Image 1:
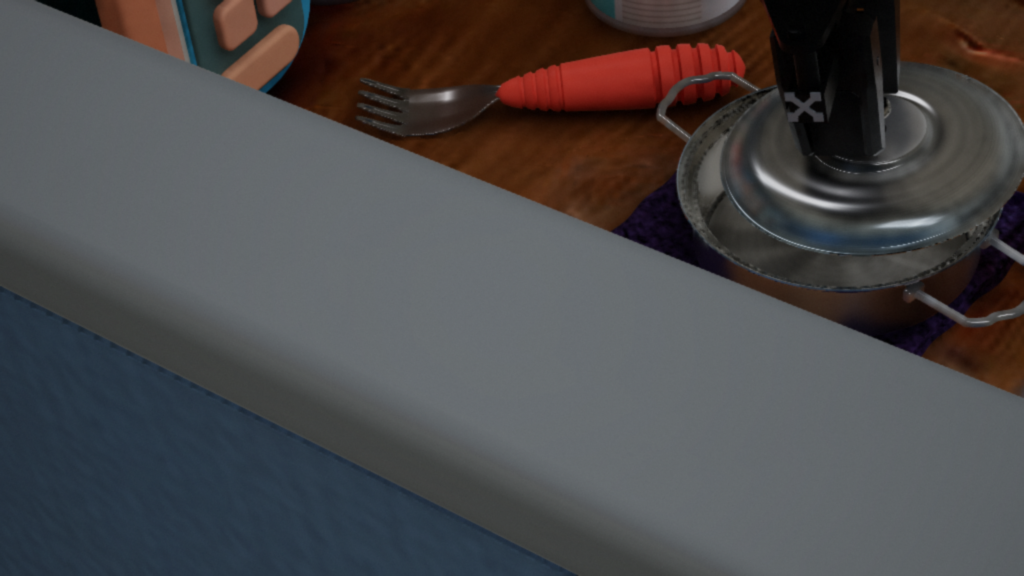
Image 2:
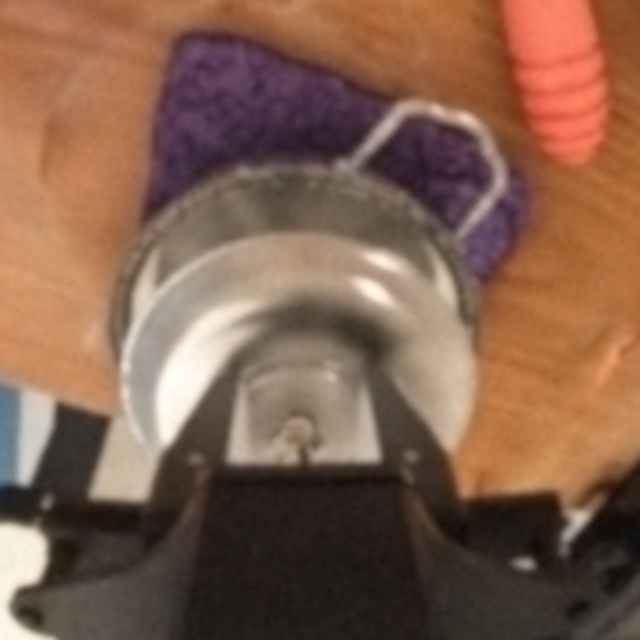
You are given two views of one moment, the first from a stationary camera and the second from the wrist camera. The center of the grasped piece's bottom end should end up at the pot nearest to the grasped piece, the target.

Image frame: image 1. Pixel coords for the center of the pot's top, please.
[839, 181]
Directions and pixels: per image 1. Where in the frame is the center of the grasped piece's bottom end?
[871, 155]
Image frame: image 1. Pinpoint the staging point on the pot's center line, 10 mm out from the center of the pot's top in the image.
[841, 157]
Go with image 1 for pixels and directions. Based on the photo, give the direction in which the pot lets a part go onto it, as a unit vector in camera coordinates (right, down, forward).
[0.08, 0.72, 0.69]
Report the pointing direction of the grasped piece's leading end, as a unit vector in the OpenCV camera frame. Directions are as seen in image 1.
[0.18, 0.73, 0.67]
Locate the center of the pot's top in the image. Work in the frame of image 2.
[293, 347]
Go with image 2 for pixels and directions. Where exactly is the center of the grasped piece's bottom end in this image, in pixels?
[297, 401]
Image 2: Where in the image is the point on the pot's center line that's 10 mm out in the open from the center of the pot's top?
[293, 370]
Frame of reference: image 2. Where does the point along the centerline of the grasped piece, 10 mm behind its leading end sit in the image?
[297, 424]
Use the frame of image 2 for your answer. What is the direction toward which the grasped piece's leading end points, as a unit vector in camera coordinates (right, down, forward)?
[0.01, -0.40, 0.91]
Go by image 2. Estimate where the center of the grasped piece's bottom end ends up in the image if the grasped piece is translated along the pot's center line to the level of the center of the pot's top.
[297, 374]
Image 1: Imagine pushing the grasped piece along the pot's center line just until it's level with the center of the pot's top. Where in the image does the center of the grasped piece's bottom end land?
[870, 182]
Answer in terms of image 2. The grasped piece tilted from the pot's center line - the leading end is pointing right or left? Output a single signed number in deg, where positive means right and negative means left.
0
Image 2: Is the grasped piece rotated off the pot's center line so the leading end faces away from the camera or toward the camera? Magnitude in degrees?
6 deg away
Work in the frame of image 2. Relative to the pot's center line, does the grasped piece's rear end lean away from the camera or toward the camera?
Toward
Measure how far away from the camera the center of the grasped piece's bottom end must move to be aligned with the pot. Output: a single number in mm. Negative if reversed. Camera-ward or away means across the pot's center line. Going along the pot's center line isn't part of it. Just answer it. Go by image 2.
-9.5
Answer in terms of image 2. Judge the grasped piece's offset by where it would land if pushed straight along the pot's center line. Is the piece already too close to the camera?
No
